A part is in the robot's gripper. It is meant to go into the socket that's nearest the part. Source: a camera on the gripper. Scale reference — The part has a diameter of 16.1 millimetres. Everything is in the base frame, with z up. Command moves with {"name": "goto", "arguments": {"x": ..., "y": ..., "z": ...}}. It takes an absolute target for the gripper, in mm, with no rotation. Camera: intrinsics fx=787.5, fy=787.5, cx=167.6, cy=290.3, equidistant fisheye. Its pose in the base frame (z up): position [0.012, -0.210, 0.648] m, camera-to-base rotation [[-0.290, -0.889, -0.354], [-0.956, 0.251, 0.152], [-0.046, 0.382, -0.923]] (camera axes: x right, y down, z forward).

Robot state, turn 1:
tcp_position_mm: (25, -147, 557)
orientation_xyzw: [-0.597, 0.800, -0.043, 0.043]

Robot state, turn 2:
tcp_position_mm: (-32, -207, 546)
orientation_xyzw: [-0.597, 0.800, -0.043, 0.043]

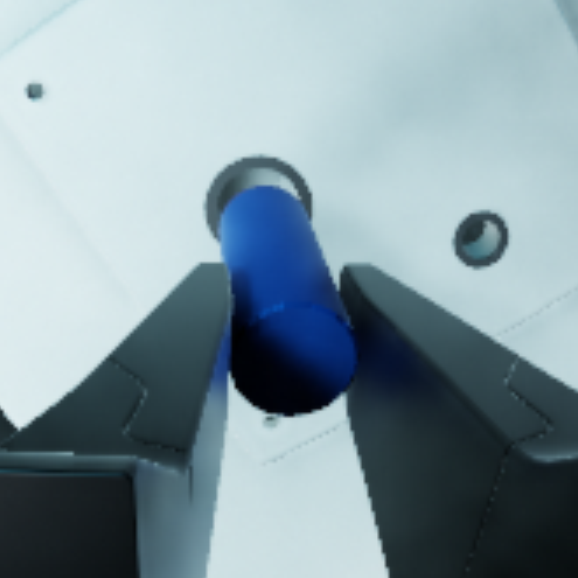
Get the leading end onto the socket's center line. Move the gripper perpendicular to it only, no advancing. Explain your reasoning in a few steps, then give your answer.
Now at (-32, -207, 546)
Move by (-3, 0, 0)
x: -32 - 3 = -35
y: -207 + 0 = -207
z: 546 + 0 = 546
So: {"name": "goto", "arguments": {"x": -35, "y": -207, "z": 546}}
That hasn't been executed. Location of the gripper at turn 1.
(25, -147, 557)
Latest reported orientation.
[-0.597, 0.800, -0.043, 0.043]
